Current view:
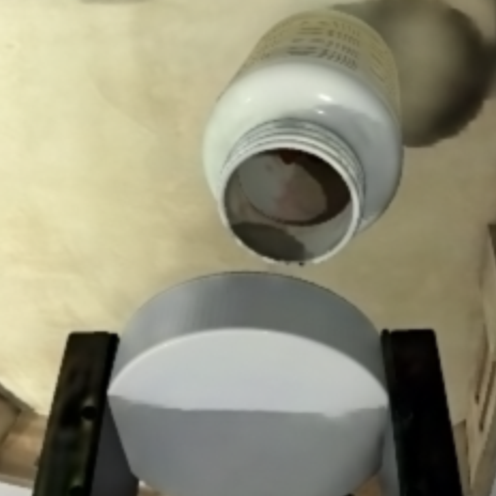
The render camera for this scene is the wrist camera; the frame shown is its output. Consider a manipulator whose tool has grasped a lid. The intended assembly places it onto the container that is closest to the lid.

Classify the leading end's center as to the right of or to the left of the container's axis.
right

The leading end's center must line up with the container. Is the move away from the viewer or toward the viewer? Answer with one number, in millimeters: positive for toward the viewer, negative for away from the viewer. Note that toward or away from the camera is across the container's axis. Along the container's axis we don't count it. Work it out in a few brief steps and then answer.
Leading end at (251, 380), container at (286, 207)
Gap along the axis ≈ 70.2 mm
Pushed straight on, it lands at (306, 165)
Its miss has a component of 45.4 px toward the viewer
Scale that way ≈ 3.7 px/mm
Offset = 45.4 / 3.7 = 12.3 mm
=> -12.3

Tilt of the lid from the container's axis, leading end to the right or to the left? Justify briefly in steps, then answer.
Leading end at (251, 380)
10 mm back along its center line: (249, 432)
If it were straight, that would be at (239, 431)
The difference has a component of 10.3 px to the right
At about 7.48 px/mm, that's 10.3 / 7.48 = 1.4 mm
Its tail end leans asin(1.4 / 10) = 8° that way, so its leading end points to the left
=> left

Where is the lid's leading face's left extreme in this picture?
(115, 355)

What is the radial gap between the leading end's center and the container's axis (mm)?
12.4 mm
